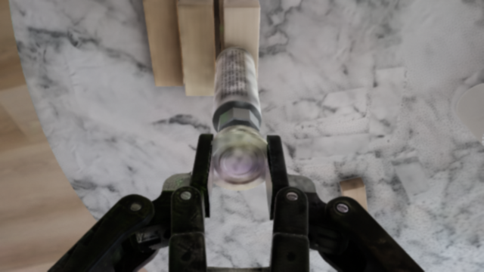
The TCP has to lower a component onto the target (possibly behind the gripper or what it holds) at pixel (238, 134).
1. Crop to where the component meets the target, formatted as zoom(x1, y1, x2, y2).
zoom(180, 90, 290, 200)
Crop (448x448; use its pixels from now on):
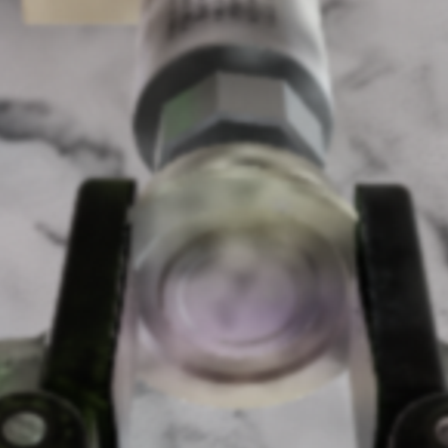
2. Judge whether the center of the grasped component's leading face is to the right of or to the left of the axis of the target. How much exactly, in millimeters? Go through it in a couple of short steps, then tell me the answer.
Leading end at (240, 236), target at (238, 181)
Gap along the axis ≈ 15.1 mm
Pushed straight on, it lands at (237, 165)
Its miss has a component of 0.9 px to the left
Scale that way ≈ 7.43 px/mm
Offset = 0.9 / 7.43 = 0.1 mm
Answer: left, 0.1 mm
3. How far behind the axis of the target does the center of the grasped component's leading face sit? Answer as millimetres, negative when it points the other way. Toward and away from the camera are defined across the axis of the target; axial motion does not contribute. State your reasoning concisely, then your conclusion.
Leading end at (240, 236), target at (238, 181)
Gap along the axis ≈ 15.1 mm
Pushed straight on, it lands at (237, 165)
Its miss has a component of 15.3 px toward the viewer
Scale that way ≈ 5.89 px/mm
Offset = 15.3 / 5.89 = 2.6 mm
Answer: -2.6
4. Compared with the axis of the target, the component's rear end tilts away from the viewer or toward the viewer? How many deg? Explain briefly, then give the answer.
If it were straight, the component would be seen about 39° from end-on
It's seen about 36° from end-on
Its rear end leans 39 - 36 = 3° toward the viewer, so its leading end points away from the viewer
Answer: toward, 3°
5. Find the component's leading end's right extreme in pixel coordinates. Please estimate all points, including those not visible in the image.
(354, 233)
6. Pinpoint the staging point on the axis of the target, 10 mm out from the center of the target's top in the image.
(240, 227)
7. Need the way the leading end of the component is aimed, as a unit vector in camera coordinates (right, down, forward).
[-0.01, -0.56, 0.83]
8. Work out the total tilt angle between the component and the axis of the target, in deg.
4°
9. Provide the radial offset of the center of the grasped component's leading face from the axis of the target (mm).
2.6 mm
